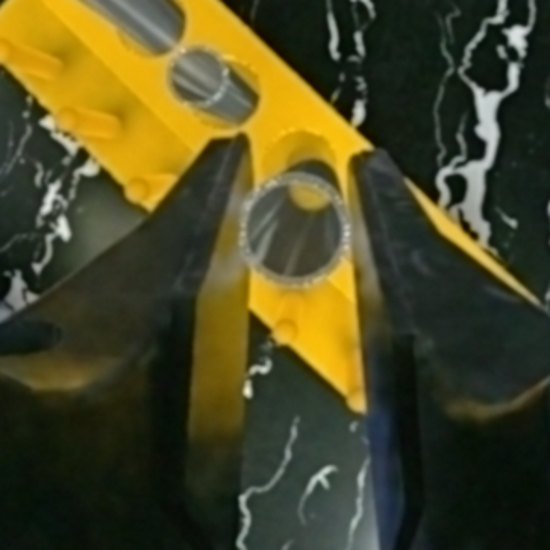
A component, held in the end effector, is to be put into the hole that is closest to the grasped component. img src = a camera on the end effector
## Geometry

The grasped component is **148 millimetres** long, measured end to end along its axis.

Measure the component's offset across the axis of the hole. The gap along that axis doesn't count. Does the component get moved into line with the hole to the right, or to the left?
left

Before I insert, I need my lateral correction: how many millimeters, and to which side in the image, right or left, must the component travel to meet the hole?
4 mm, left

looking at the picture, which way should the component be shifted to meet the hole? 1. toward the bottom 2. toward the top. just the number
2
